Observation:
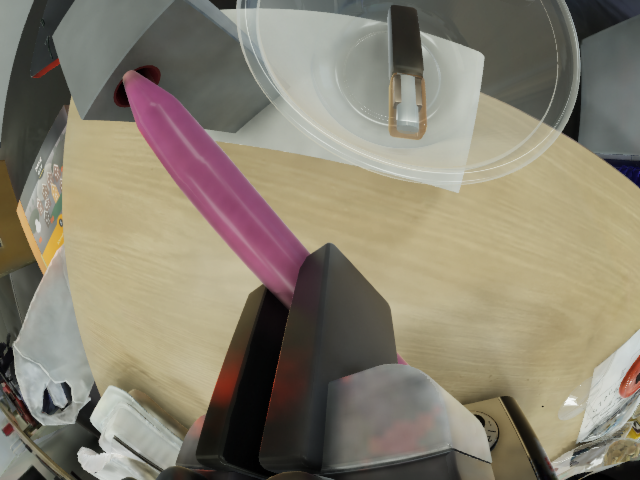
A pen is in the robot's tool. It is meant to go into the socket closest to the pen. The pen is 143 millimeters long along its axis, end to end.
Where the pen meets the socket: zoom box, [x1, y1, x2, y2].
[0, 0, 300, 300]
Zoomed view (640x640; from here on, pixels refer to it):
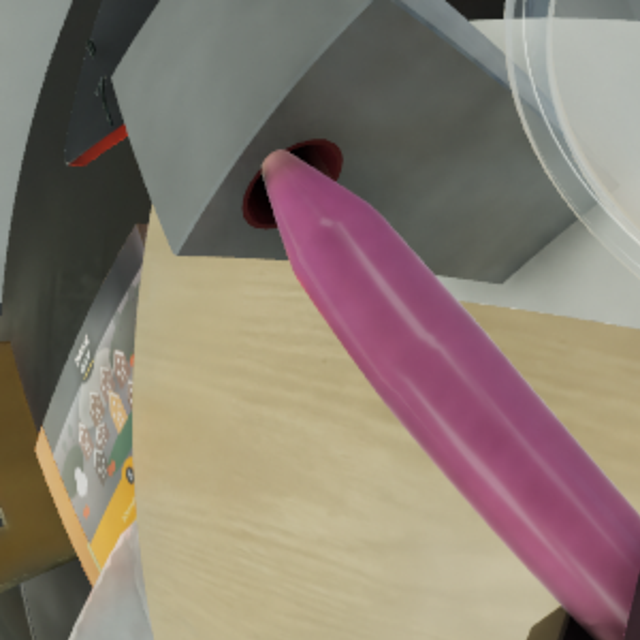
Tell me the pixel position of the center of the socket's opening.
(292, 185)
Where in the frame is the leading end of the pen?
(271, 158)
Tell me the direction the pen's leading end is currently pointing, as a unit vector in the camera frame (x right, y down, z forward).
[-0.62, -0.75, -0.24]
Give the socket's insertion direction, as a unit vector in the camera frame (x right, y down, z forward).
[-0.58, -0.80, -0.15]
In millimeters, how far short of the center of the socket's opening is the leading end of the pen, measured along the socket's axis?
2.7 mm
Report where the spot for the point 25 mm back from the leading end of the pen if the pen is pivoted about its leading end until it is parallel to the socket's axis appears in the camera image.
(383, 342)
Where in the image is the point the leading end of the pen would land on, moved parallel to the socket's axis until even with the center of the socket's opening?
(263, 143)
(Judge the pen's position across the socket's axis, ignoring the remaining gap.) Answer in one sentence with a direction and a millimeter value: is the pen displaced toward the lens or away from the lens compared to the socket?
It is displaced 9.4 mm toward the lens.
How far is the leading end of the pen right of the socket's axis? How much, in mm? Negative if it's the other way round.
-0.5
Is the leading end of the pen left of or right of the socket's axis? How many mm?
0.5 mm left
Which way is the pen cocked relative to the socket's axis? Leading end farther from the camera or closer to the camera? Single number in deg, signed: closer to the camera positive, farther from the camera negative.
+4
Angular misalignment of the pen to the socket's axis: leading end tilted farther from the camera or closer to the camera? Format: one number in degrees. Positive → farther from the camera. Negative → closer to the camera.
-4
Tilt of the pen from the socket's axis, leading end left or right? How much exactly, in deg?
5 degrees left
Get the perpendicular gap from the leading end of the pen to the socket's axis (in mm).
9.4
